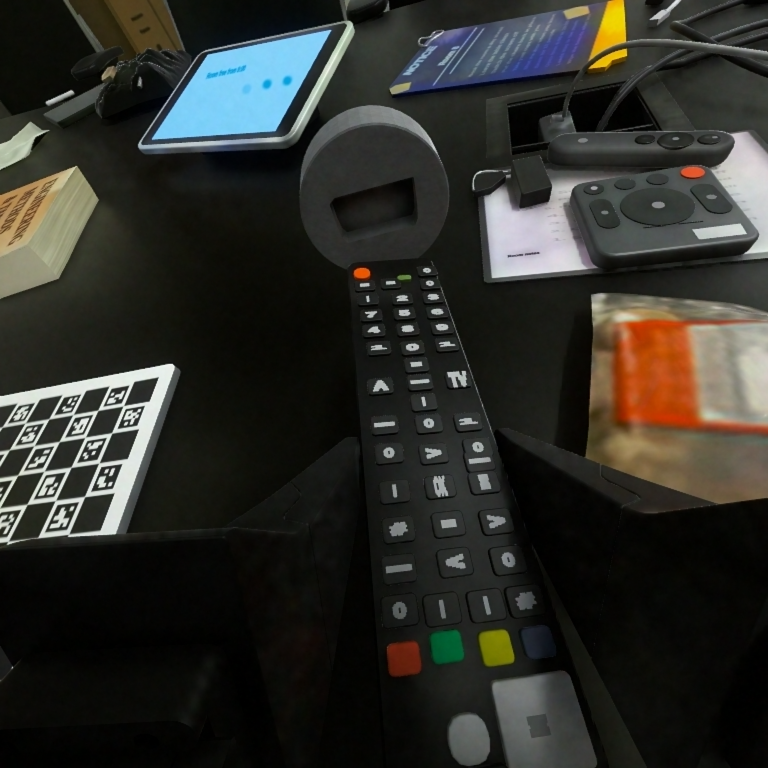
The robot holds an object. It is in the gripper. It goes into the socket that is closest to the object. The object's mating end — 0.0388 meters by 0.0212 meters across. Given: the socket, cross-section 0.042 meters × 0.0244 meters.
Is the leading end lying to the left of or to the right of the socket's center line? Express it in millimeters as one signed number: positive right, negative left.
0.4
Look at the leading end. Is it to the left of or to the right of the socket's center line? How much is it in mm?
Right, 0.4 mm
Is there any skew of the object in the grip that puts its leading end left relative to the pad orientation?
Yes
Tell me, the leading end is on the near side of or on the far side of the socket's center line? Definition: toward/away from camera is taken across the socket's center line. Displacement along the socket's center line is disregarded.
Far side
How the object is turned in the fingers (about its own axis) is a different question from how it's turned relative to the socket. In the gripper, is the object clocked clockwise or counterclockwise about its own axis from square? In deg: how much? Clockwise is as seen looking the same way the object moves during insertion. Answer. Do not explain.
Clockwise, 3°
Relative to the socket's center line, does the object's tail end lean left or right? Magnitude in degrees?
0°
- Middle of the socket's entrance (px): (375, 212)
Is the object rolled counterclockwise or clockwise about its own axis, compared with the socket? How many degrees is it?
Clockwise, 12°
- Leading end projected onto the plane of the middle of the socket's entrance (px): (380, 233)
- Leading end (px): (388, 275)
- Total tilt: 0°
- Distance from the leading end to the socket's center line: 11.9 mm
